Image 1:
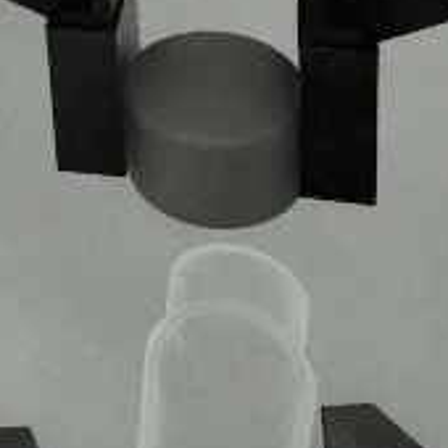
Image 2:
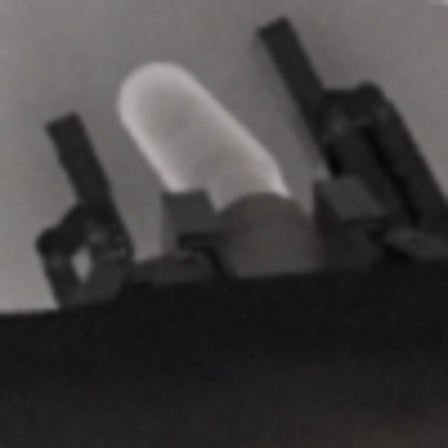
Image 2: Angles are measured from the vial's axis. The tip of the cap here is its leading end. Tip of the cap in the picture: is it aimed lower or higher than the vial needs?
higher
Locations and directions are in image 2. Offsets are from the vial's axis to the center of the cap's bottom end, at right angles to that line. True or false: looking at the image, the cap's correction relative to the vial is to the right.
True
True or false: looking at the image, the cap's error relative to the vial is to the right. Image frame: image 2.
False
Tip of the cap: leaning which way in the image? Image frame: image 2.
Right
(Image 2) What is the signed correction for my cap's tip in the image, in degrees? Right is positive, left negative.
-5°
